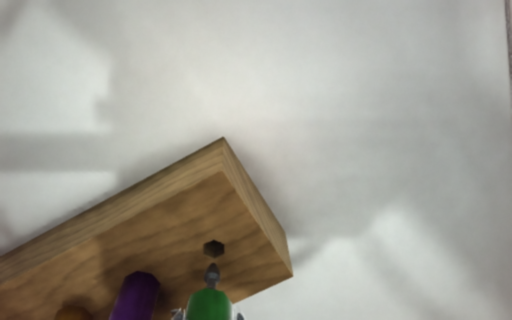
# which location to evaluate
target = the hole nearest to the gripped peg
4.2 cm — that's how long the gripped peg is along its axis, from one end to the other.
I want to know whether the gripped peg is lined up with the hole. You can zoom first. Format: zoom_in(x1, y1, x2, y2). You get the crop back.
zoom_in(140, 200, 260, 320)
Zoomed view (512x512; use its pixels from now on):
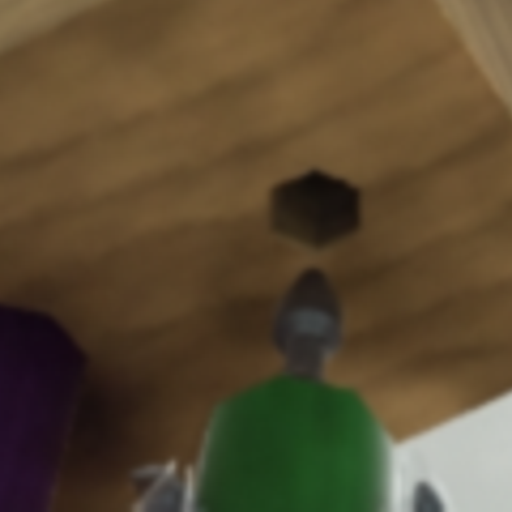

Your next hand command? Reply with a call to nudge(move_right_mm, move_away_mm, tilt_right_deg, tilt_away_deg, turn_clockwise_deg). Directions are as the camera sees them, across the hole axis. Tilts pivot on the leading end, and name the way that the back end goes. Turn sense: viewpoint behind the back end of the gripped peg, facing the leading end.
nudge(-0.1, -2.3, 1, 0, 0)

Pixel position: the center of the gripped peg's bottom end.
(313, 275)

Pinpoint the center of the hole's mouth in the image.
(315, 211)

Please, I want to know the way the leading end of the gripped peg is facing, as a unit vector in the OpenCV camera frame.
[-0.03, -0.43, 0.90]

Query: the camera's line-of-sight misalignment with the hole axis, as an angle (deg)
38°

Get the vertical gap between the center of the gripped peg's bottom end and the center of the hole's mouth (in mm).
4.1 mm

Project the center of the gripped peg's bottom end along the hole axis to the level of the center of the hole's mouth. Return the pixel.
(315, 237)

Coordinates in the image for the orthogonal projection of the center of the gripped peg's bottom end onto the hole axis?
(313, 249)

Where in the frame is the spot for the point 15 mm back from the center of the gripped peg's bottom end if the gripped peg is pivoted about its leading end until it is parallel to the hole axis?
(303, 436)
